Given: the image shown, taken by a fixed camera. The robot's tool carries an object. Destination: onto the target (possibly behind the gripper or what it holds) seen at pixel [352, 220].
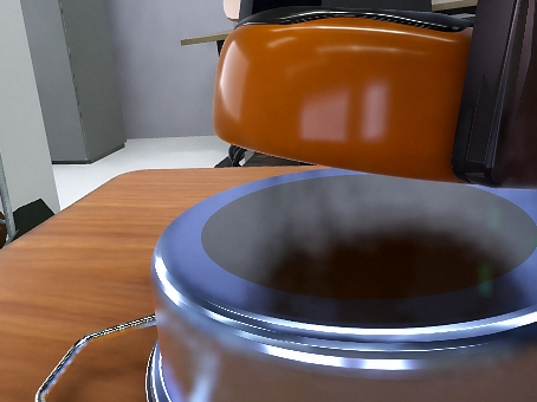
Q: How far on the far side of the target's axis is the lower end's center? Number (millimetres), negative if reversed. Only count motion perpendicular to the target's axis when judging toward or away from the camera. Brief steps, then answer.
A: Lower end at (352, 155), target at (352, 220)
Gap along the axis ≈ 14.8 mm
Pushed straight on, it lands at (358, 222)
Its miss has a component of 1.7 px to the near side
Scale that way ≈ 1.8 px/mm
Offset = 1.7 / 1.8 = 0.9 mm
=> -0.9
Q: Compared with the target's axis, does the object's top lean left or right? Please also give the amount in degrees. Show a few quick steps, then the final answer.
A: Lower end at (352, 155)
20 mm back along its center line: (366, 59)
If it were straight, that would be at (343, 59)
The difference has a component of 23.1 px right
At about 5.24 px/mm, that's 23.1 / 5.24 = 4.4 mm
Its top leans asin(4.4 / 20) = 13° that way, so its lower end points left
=> Right, 13 degrees
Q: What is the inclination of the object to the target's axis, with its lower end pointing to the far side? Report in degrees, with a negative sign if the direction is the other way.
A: -10
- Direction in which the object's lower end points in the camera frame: [-0.12, 0.99, 0.08]
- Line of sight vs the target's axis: 68 degrees
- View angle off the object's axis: 84 degrees
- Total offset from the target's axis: 1.5 mm
